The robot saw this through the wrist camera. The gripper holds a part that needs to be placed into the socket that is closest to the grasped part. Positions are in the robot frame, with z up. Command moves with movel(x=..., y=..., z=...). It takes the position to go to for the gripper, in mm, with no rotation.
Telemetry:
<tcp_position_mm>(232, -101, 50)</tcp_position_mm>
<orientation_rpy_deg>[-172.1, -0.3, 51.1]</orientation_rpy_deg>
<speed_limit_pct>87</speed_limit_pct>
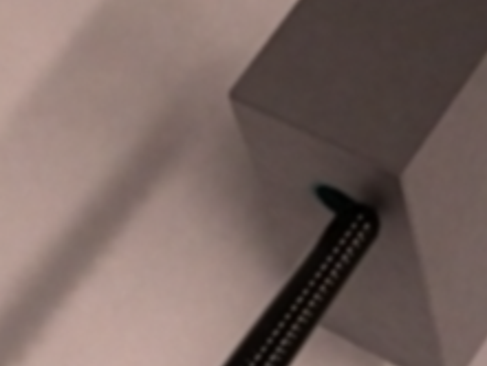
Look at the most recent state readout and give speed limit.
87%

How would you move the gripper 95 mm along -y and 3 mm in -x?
movel(x=229, y=-196, z=50)
